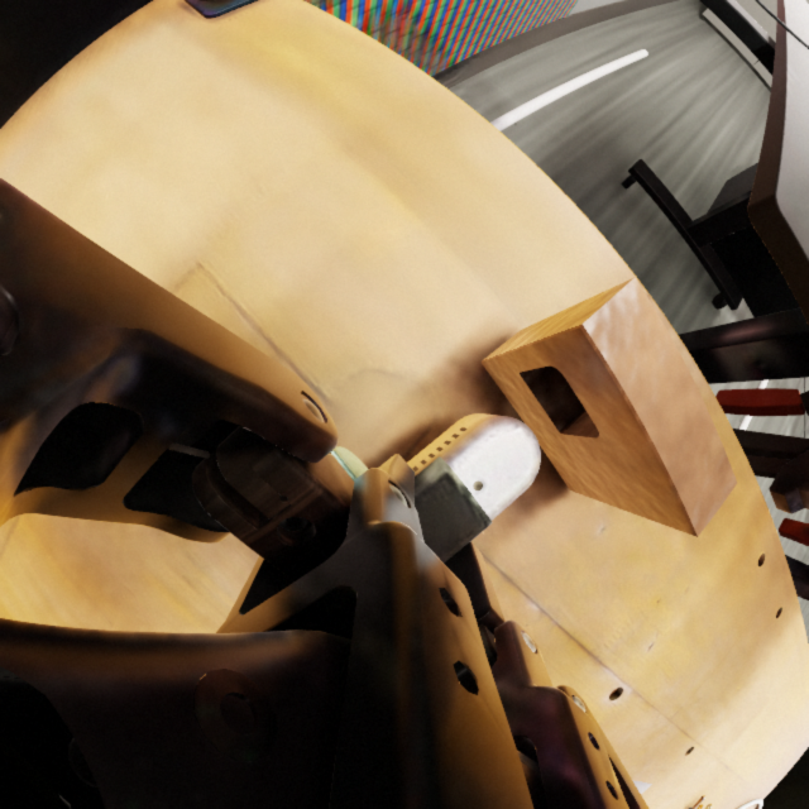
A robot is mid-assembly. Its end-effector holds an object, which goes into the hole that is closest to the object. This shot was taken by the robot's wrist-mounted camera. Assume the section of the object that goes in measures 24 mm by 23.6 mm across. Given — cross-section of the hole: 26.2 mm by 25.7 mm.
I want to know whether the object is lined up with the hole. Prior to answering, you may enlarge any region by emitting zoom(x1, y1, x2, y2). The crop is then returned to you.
zoom(370, 270, 690, 590)
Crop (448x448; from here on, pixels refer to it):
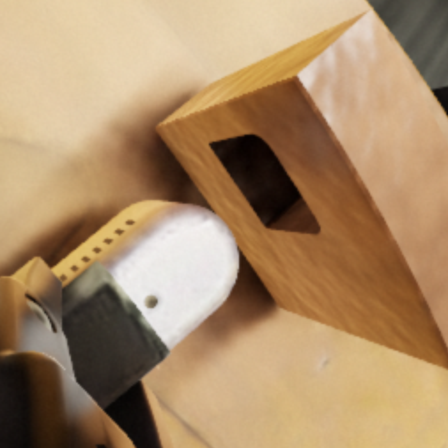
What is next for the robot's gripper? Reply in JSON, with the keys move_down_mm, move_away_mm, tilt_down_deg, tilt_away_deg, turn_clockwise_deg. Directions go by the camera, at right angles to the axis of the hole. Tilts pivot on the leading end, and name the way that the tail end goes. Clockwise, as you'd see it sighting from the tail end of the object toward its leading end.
{"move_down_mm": 2.0, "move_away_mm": -1.6, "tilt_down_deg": -1, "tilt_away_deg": 0, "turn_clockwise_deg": -2}
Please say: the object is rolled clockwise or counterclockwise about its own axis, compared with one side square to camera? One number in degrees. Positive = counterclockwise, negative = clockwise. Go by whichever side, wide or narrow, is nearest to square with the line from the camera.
-19
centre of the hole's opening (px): (263, 186)
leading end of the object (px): (208, 222)
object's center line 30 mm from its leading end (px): (100, 316)
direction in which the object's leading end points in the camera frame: [0.77, -0.63, 0.10]
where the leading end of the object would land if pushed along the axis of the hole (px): (255, 180)
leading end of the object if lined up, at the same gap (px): (216, 228)
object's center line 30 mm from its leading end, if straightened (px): (98, 313)
